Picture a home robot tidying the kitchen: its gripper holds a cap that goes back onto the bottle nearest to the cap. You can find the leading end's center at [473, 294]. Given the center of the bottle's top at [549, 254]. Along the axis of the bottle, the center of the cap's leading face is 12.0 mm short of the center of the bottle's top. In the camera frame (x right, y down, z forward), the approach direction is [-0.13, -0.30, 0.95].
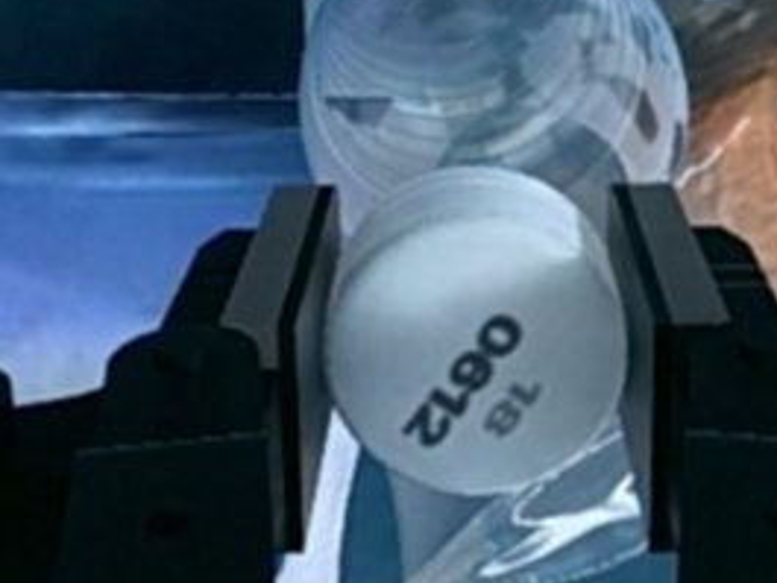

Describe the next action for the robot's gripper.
Swing the cap's back end 5.2° right and 6.9° farther from the camera, pivoting on its leading end. Shift the cap 9.6 mm right and 5.1 mm farther from the camera. Then slide it straight on.

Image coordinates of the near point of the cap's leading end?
[433, 168]

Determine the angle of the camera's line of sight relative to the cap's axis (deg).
24.2°

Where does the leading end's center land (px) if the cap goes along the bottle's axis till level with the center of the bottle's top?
[460, 243]

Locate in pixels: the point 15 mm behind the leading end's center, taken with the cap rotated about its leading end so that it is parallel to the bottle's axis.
[493, 368]

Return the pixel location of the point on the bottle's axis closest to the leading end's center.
[569, 305]
